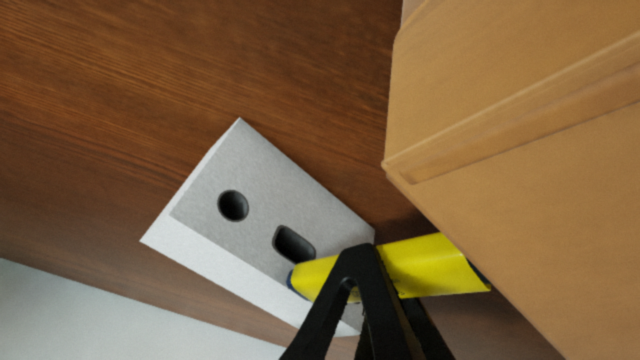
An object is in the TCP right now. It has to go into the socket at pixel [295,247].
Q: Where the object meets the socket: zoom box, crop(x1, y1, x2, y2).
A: crop(220, 120, 460, 360)
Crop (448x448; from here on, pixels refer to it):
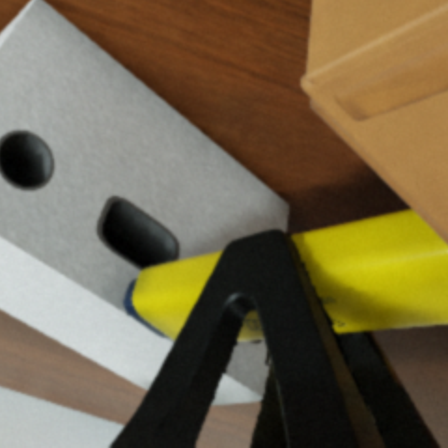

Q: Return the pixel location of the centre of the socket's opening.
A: (140, 238)

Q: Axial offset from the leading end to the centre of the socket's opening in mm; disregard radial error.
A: 4.6 mm

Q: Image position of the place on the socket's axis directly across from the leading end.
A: (150, 234)

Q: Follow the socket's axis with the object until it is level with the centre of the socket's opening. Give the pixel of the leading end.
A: (136, 312)

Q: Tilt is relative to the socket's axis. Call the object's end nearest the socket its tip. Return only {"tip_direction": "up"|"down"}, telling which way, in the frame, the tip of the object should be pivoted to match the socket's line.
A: {"tip_direction": "down"}

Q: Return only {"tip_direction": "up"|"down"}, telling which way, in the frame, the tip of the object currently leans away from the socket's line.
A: {"tip_direction": "up"}

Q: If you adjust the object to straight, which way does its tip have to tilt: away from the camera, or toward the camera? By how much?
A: Away from the camera, 5 degrees

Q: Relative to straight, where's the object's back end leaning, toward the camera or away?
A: It's leaning away from the camera.

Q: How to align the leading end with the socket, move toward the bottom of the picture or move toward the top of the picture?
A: Up

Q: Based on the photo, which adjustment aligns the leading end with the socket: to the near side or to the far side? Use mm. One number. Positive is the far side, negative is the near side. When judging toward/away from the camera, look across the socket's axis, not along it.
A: +8.8

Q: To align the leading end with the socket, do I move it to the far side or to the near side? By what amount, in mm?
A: Far side, 8.8 mm
